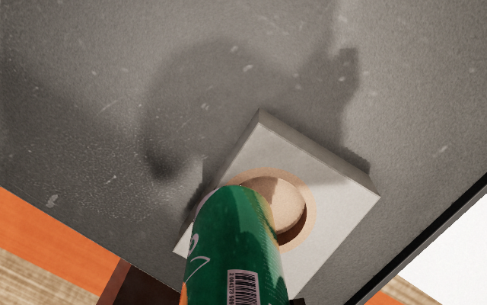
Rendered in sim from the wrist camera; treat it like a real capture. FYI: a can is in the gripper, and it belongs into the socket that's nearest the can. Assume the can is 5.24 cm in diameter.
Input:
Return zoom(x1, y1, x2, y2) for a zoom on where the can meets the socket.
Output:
zoom(120, 75, 350, 305)
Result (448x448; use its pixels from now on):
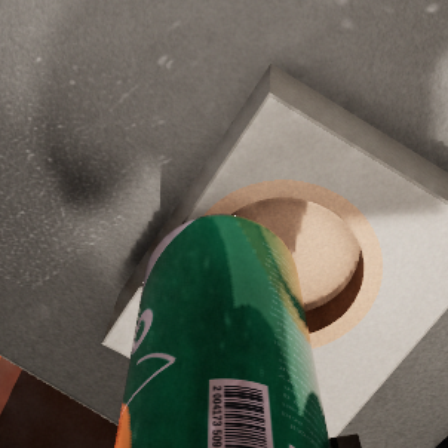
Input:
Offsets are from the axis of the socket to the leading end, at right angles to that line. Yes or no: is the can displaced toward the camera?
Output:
No
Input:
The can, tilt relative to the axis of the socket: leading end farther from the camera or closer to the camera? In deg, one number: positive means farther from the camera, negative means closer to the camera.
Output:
1
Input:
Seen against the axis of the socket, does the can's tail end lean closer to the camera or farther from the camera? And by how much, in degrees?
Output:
closer, 1°
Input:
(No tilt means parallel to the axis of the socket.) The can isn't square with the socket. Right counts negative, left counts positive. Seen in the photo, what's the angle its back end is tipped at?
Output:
-4°
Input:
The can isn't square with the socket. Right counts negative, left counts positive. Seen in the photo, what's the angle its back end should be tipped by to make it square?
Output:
4°
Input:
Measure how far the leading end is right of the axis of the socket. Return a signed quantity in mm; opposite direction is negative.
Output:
-21.6
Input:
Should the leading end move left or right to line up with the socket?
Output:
right
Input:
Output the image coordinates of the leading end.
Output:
(221, 272)
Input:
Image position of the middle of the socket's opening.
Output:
(283, 270)
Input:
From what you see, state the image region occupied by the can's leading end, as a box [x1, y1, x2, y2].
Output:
[154, 212, 288, 329]
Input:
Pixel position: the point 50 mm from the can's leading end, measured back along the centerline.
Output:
(222, 358)
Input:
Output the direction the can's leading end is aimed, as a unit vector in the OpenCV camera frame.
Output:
[-0.03, -0.35, 0.93]
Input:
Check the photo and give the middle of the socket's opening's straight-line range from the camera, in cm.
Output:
28.2 cm
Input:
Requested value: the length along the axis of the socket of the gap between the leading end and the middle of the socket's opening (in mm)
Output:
2.8 mm
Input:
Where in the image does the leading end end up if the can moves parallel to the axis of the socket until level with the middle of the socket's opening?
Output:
(222, 268)
